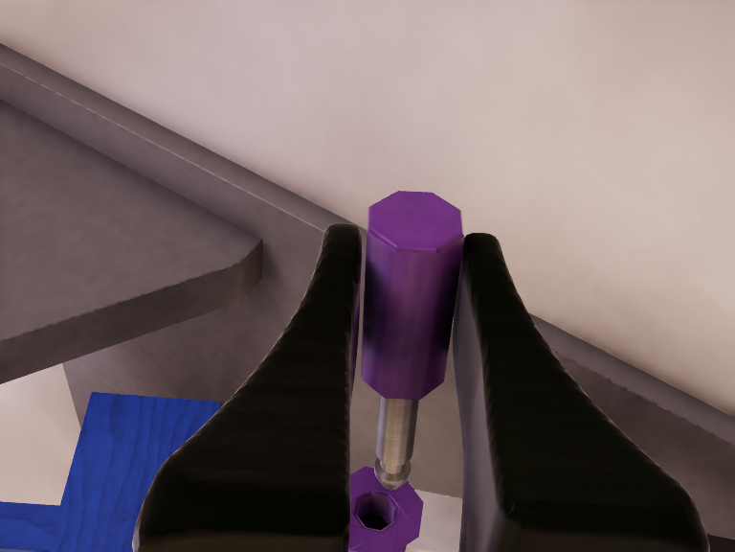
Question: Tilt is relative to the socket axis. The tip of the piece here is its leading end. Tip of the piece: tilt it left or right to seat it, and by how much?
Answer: Left by 4°
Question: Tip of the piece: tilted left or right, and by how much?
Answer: Right by 4°
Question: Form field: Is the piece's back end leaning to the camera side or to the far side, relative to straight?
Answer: The back end leans 5° to the far side.
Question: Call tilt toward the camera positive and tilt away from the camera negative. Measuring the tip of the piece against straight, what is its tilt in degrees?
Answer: +5°
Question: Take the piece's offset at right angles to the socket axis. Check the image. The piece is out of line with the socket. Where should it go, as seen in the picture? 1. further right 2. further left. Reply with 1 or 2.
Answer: 2
